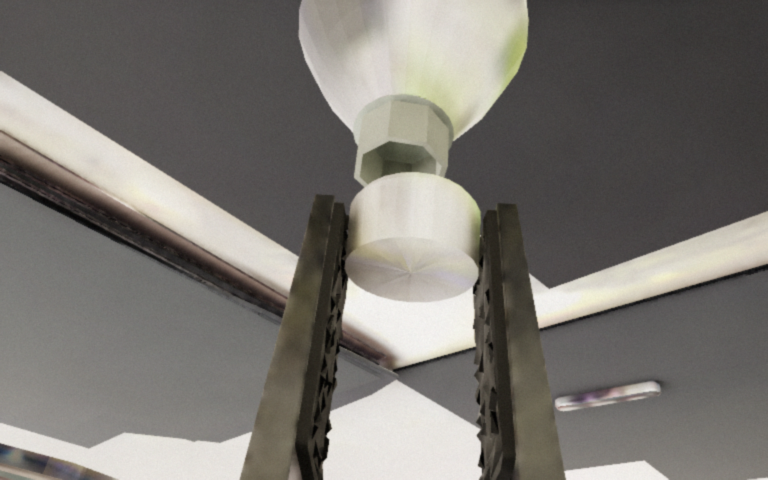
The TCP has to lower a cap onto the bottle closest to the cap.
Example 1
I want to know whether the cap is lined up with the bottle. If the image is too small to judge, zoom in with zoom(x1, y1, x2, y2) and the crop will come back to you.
zoom(300, 20, 580, 300)
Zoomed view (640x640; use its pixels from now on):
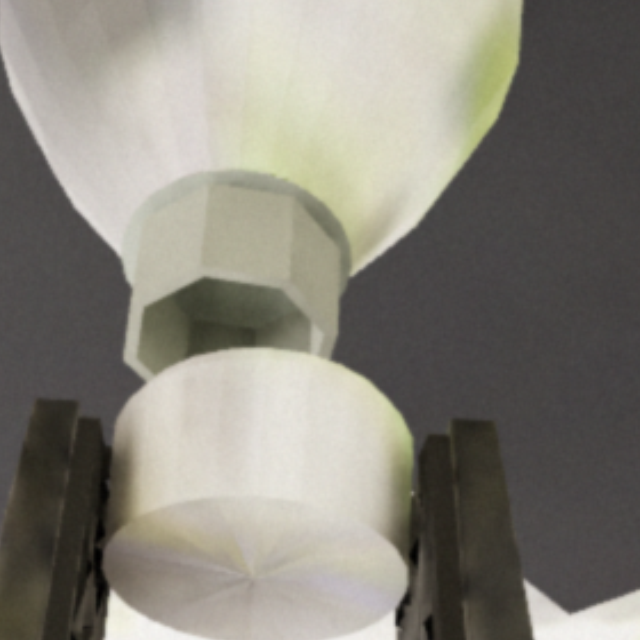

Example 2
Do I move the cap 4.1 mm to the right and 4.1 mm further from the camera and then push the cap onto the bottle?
Not yet. That move goes the wrong way. Swing the cap's tail end 5° nearer to the camera, pivoting on its leading end. Shift the cap 4.1 mm to the left and 4.1 mm further from the camera. Then slide it straight on.

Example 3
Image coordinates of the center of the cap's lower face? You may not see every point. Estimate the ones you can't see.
(263, 431)

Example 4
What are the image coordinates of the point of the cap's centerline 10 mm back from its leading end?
(257, 518)

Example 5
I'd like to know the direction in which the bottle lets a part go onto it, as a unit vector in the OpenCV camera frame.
[0.08, -0.79, 0.60]

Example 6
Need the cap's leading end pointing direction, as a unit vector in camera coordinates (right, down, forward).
[0.08, -0.85, 0.53]

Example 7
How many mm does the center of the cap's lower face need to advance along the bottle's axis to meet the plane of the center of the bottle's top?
14.9 mm

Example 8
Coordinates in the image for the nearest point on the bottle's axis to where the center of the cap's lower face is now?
(219, 454)
